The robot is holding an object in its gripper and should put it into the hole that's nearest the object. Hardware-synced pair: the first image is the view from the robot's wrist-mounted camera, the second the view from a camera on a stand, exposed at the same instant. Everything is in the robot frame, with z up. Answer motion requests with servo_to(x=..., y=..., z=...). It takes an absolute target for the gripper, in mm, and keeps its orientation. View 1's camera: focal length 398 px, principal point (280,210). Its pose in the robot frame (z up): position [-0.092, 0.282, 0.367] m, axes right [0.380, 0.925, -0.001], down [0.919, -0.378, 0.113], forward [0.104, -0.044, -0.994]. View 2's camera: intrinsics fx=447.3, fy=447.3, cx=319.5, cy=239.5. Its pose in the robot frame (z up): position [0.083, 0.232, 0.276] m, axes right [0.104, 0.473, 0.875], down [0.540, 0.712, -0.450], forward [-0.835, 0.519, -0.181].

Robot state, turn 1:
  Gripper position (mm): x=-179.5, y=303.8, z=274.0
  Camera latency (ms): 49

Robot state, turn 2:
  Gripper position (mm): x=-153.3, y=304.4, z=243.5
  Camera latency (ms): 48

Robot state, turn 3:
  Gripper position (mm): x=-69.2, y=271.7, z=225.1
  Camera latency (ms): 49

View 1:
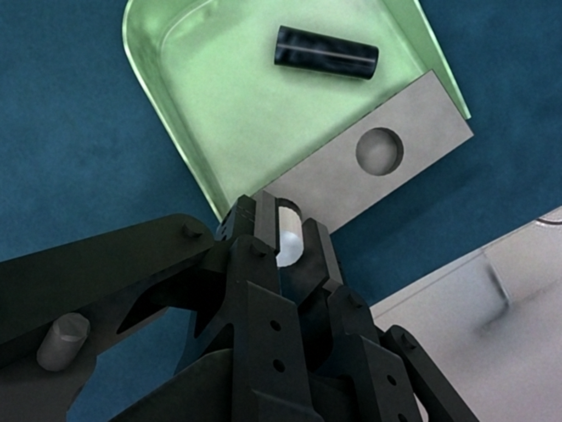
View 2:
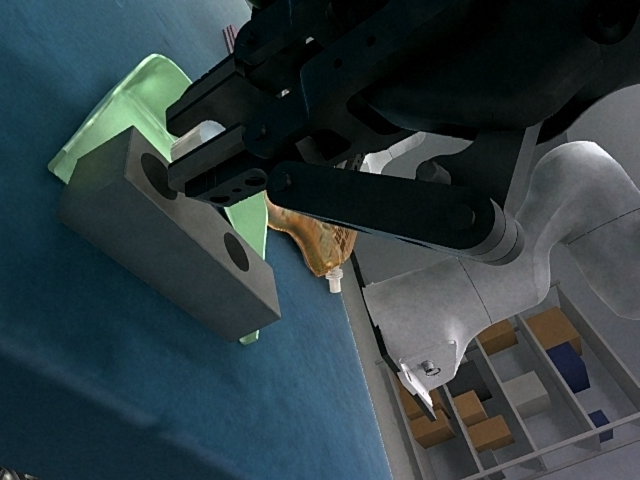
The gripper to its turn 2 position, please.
servo_to(x=-153.3, y=304.4, z=243.5)
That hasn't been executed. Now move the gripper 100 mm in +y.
servo_to(x=-69.2, y=371.7, z=225.1)
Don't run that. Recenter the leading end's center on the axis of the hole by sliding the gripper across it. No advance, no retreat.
servo_to(x=-68.8, y=271.3, z=225.1)
